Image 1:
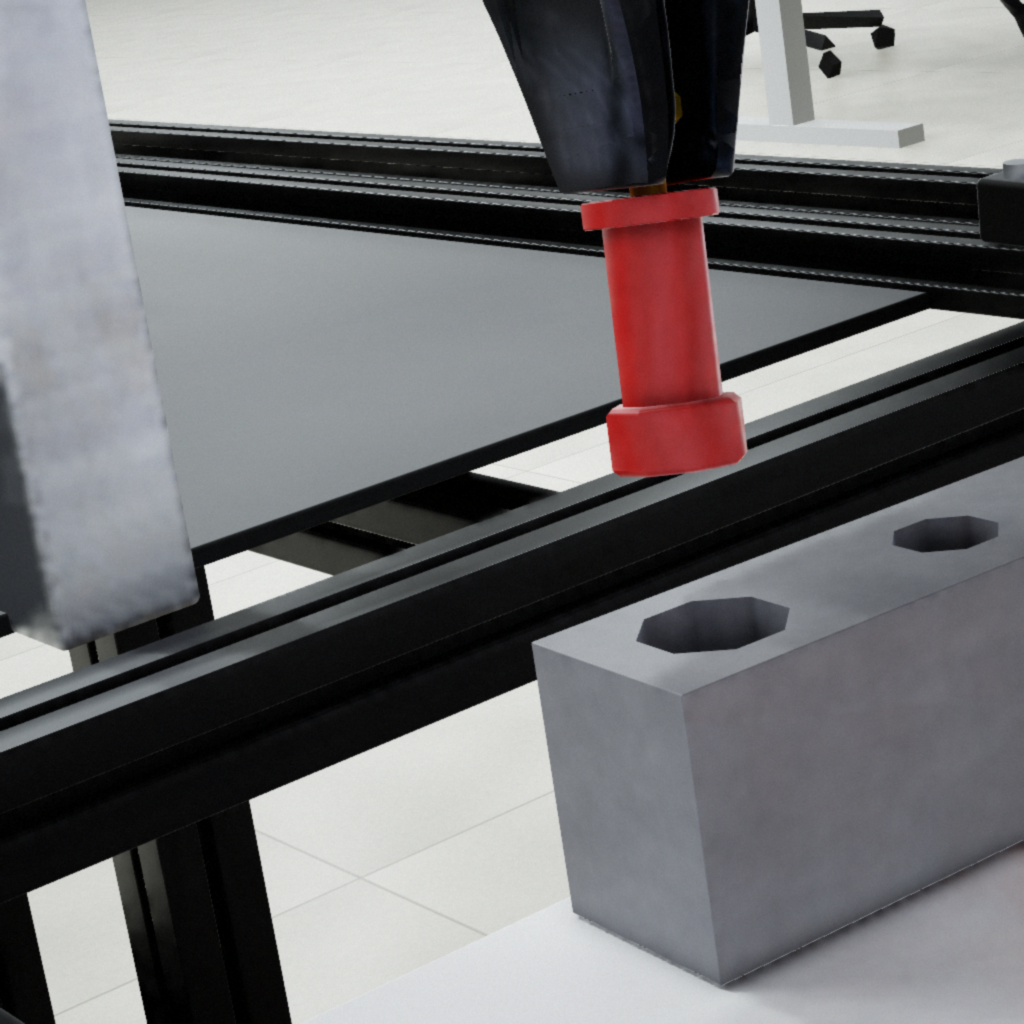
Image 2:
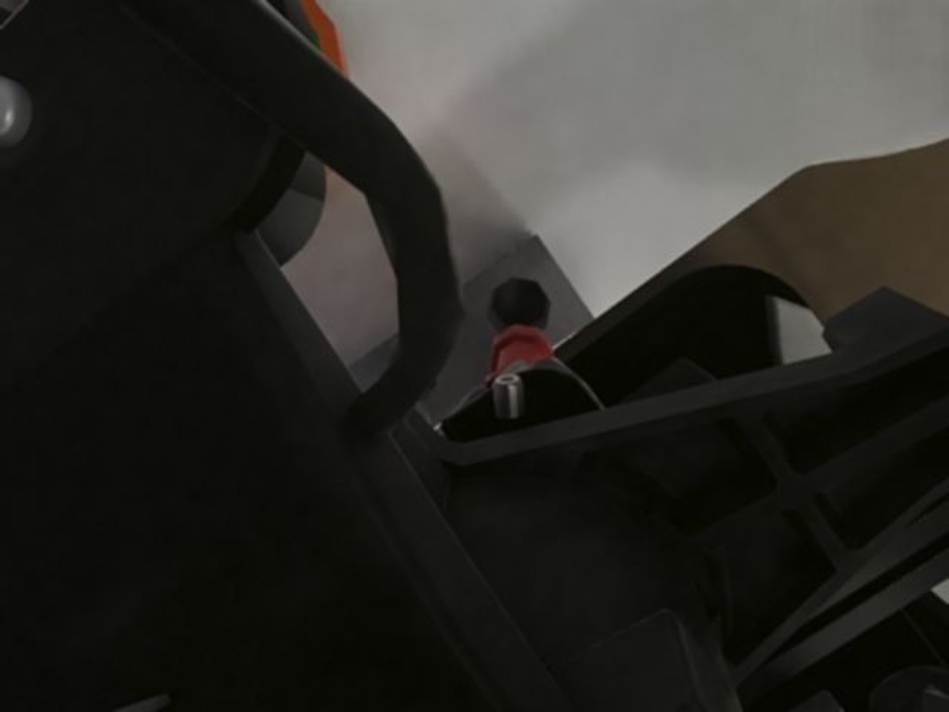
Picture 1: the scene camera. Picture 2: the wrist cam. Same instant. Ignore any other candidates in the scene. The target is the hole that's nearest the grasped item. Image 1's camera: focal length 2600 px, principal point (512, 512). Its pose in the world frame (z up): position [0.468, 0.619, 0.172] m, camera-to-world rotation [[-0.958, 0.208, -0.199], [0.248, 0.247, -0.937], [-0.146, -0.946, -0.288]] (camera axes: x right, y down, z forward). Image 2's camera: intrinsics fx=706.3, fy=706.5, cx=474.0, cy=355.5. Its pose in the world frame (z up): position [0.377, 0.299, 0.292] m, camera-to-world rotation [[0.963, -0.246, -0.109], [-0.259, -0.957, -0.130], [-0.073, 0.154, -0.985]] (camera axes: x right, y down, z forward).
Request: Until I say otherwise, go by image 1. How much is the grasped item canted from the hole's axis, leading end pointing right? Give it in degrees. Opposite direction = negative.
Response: -1
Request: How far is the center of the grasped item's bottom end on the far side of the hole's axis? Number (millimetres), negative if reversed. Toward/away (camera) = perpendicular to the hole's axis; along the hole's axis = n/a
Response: 12
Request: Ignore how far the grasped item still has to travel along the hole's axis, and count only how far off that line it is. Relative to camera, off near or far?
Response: Far
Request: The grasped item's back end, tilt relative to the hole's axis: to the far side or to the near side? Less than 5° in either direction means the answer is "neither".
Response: Far side
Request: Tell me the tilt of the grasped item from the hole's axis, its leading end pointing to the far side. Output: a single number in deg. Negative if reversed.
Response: -11
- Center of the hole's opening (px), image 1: (713, 624)
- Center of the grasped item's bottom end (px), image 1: (681, 467)
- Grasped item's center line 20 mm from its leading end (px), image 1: (665, 332)
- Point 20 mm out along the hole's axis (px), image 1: (695, 493)
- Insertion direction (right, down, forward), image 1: [0.15, 0.95, 0.29]
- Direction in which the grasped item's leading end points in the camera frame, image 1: [0.12, 0.99, 0.11]
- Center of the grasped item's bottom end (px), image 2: (521, 352)
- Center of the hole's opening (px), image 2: (518, 309)
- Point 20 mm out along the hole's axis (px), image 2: (517, 315)
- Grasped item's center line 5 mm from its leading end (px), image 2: (521, 358)
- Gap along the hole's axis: 20 mm
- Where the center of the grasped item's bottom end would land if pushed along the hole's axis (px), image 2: (522, 344)
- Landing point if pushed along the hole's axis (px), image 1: (698, 598)
